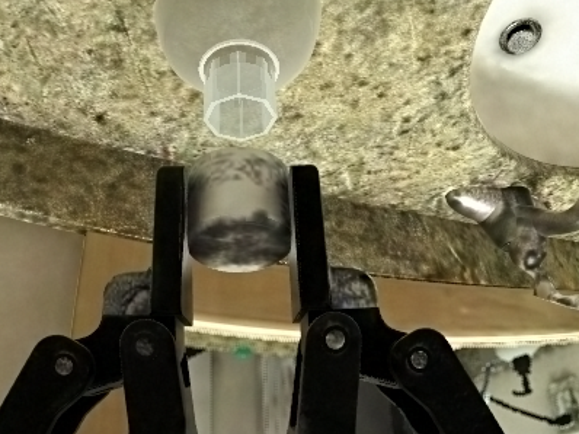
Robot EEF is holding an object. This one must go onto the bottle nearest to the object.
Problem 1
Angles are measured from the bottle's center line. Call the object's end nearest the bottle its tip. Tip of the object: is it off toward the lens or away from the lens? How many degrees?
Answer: Away from the lens, 4°
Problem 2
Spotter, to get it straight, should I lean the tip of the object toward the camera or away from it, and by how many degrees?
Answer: Toward the camera, 4°
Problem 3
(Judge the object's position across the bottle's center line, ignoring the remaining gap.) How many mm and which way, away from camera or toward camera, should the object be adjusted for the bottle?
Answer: 3.5 mm away from the camera.
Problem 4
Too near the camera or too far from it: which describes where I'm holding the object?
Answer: Too near the camera.
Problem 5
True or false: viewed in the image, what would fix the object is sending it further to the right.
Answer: True
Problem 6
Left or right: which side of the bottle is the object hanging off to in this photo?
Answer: left
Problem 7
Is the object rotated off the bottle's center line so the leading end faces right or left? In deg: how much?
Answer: 0 deg
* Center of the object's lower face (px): [238, 180]
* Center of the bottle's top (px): [240, 119]
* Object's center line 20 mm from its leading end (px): [239, 242]
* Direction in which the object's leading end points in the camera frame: [-0.02, -0.70, 0.72]
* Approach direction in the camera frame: [-0.01, -0.75, 0.67]
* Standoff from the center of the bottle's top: 25.5 mm
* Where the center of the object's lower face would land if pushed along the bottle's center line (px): [237, 111]
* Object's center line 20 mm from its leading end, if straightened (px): [239, 245]
